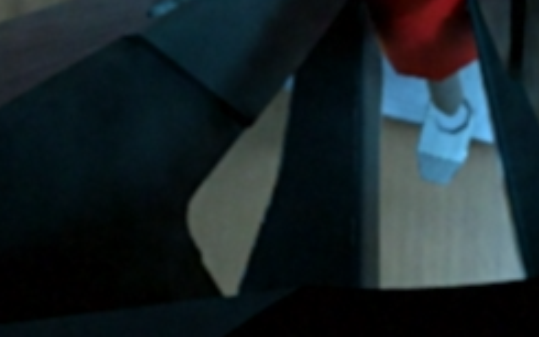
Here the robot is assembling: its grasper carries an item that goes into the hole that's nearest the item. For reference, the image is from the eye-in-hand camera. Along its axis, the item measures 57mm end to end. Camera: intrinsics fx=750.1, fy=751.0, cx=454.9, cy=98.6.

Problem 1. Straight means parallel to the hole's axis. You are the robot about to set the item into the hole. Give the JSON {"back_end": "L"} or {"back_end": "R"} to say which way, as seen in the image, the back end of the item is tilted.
{"back_end": "L"}
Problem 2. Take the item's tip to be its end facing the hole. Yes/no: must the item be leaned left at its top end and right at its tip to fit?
no
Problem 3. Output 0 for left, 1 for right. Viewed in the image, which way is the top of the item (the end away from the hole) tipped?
0
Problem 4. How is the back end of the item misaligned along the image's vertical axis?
Tilted up
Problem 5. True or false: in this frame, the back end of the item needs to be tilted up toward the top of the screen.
False
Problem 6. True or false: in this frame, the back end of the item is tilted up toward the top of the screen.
True
